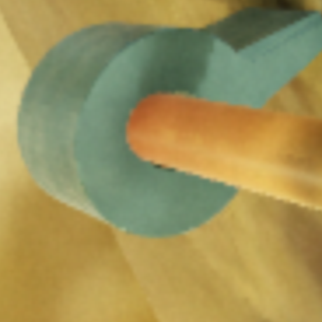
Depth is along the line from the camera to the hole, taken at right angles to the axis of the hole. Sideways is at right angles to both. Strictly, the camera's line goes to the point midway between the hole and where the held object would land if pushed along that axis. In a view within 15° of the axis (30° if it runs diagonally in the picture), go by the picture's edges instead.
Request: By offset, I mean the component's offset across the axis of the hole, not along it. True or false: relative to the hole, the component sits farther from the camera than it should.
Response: False
